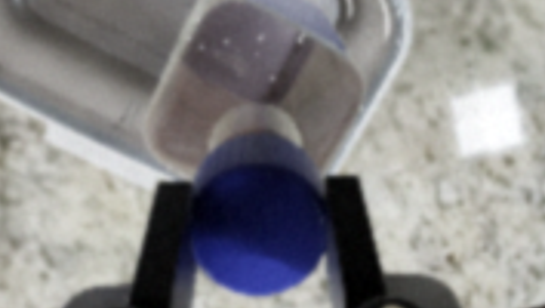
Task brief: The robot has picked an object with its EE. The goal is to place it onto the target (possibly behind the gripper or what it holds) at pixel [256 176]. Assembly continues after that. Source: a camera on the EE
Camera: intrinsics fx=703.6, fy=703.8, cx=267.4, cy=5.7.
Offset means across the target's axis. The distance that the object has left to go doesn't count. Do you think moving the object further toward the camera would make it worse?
Yes
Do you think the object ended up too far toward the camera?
Yes
